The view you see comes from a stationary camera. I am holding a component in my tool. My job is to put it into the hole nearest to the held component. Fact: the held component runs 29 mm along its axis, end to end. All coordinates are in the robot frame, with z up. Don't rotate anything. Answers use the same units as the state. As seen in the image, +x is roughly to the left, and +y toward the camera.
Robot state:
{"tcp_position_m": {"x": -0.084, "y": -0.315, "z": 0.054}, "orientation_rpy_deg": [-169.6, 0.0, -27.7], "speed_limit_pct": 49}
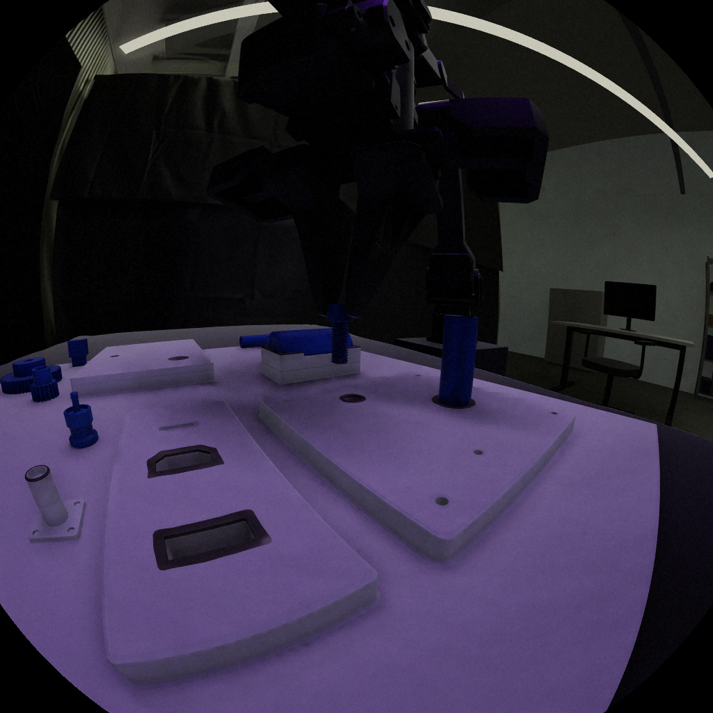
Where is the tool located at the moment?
{"x": -0.084, "y": -0.315, "z": 0.054}
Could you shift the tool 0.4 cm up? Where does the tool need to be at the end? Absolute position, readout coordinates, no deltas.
{"x": -0.084, "y": -0.315, "z": 0.058}
